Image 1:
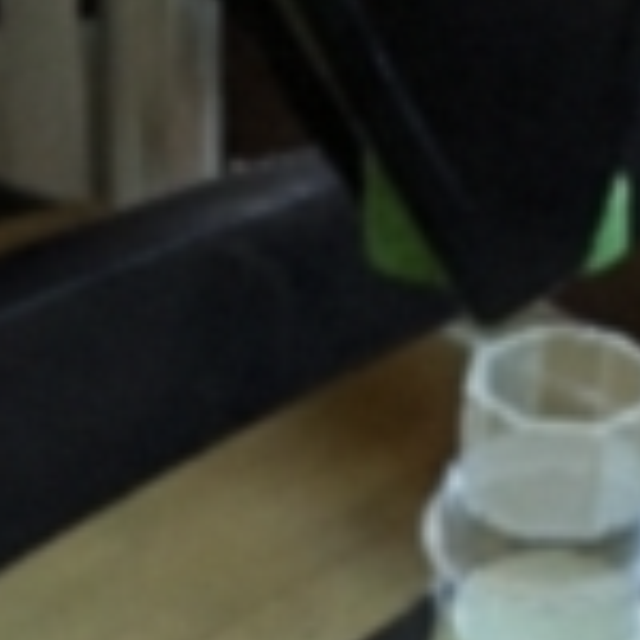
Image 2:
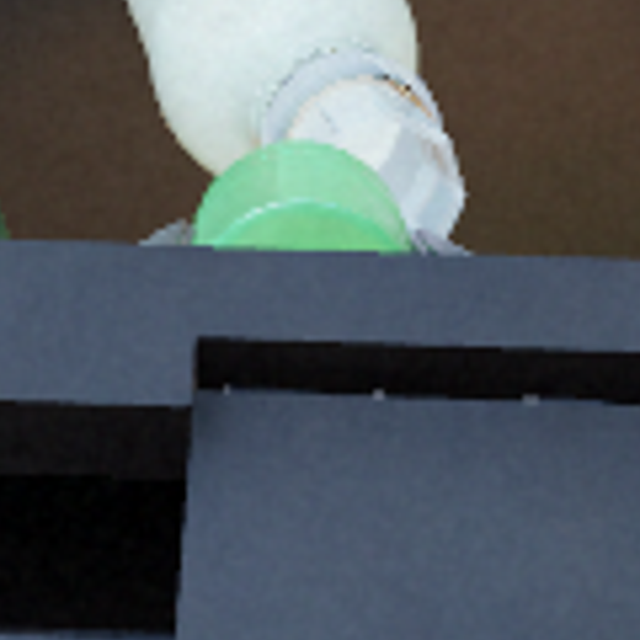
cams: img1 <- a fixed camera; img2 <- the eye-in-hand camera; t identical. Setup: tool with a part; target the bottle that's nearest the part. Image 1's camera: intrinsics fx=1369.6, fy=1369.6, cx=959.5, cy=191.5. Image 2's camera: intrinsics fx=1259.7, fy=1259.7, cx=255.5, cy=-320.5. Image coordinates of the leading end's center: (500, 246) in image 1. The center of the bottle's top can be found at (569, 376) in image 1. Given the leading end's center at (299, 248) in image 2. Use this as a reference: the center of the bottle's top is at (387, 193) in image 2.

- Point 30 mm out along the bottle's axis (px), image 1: (597, 103)
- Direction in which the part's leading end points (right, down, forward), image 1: [-0.06, 0.96, 0.27]
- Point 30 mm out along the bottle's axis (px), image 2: (467, 298)
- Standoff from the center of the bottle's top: 8.7 mm
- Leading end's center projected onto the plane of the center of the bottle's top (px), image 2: (285, 220)
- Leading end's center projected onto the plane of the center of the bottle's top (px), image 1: (495, 319)
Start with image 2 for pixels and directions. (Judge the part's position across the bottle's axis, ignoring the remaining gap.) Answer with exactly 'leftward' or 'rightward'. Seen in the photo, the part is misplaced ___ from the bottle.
leftward
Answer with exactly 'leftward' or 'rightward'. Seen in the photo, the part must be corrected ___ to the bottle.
rightward
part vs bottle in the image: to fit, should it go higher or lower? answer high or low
high
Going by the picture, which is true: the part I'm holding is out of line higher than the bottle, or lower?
lower
